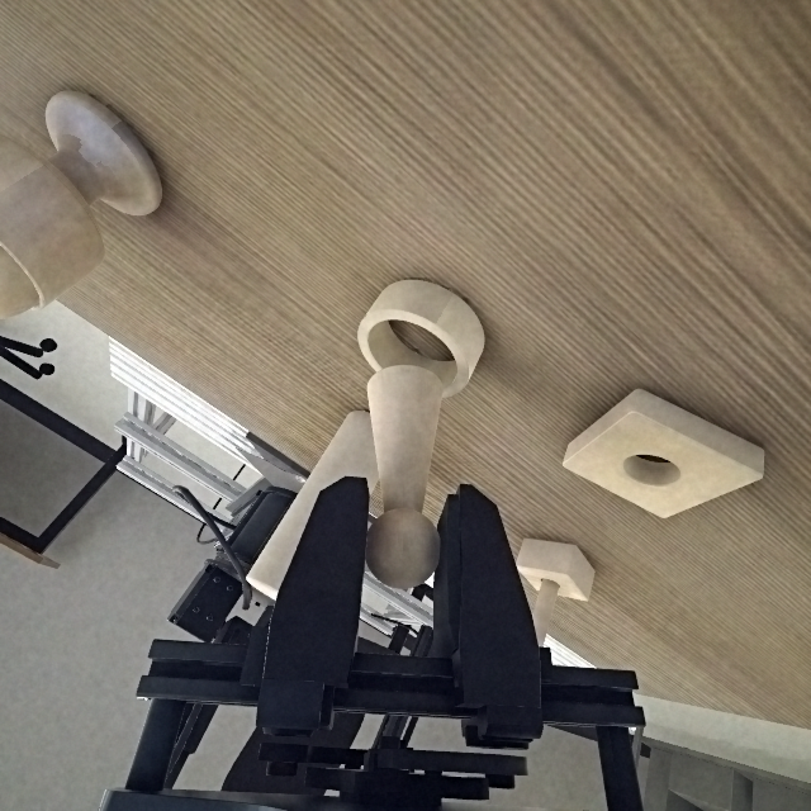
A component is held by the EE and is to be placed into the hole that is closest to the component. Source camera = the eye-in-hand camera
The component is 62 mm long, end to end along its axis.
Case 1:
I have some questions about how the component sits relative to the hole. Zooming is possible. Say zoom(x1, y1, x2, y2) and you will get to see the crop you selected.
zoom(130, 260, 570, 700)
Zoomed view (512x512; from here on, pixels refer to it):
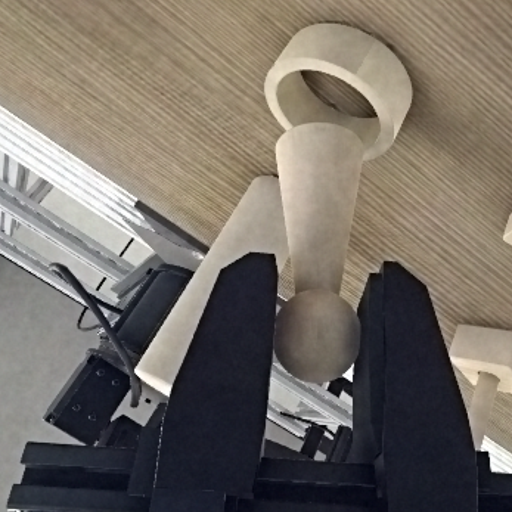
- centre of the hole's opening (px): (326, 114)
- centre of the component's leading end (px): (319, 150)
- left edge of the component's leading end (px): (277, 140)
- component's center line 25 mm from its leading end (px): (318, 229)
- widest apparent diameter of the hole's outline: 113 px
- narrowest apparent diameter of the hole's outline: 68 px
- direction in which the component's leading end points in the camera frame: [0.01, -0.80, 0.60]
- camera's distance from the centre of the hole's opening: 16.6 cm
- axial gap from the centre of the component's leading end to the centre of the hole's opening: 13.0 mm
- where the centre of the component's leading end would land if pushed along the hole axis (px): (338, 117)
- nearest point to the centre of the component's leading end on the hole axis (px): (307, 147)
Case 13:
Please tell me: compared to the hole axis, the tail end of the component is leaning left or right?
right
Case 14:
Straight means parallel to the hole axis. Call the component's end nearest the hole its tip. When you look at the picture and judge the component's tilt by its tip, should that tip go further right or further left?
The tip should go further right.
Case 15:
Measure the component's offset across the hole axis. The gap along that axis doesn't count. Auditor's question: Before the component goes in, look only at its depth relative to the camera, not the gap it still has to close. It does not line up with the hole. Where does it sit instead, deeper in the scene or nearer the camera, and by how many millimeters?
Nearer the camera, 1.6 mm
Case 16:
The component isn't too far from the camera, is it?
No, it isn't.
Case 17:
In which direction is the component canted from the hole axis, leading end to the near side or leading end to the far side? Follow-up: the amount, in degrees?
far side, 10°
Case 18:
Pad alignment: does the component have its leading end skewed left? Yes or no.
yes
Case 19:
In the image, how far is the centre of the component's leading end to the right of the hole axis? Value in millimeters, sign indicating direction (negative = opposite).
3.4
